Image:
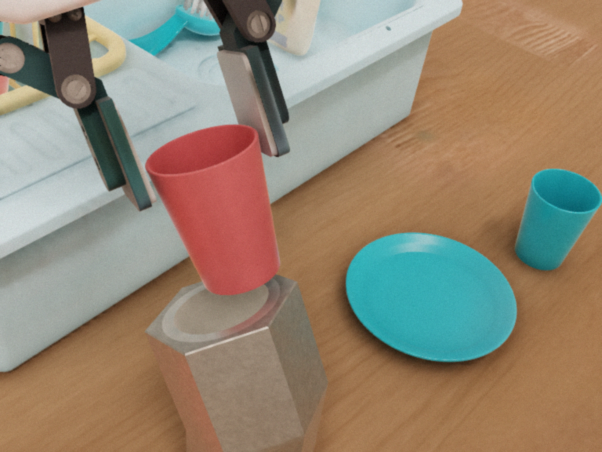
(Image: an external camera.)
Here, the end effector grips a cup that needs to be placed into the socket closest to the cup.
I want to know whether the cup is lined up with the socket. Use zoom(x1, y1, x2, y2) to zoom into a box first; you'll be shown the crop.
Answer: zoom(110, 80, 450, 420)
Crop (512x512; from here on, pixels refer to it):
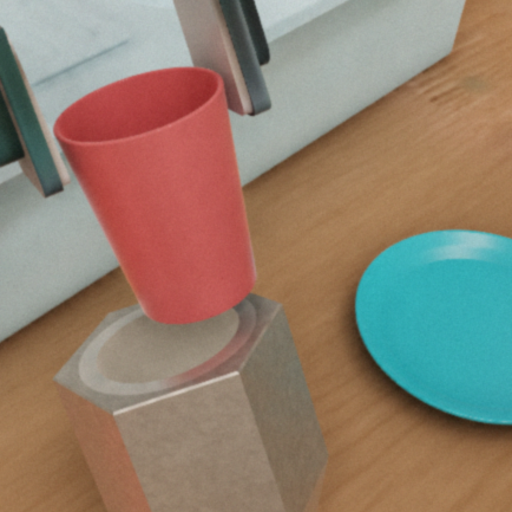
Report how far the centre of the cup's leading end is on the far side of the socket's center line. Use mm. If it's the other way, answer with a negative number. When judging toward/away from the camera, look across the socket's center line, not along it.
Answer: +7.4
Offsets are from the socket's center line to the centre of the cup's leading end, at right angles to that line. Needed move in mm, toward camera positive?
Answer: 7.4 mm
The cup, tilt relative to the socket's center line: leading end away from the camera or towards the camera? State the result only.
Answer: away
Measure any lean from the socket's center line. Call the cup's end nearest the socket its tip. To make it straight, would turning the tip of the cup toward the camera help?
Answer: Yes
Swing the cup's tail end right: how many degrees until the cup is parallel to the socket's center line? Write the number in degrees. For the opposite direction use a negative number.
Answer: 0
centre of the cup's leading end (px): [199, 289]
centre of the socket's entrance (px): [167, 339]
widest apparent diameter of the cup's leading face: 120 px
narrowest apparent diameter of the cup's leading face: 60 px
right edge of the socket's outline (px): [237, 314]
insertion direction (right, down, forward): [0.26, 0.88, 0.39]
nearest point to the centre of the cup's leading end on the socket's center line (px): [159, 316]
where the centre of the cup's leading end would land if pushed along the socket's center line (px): [206, 311]
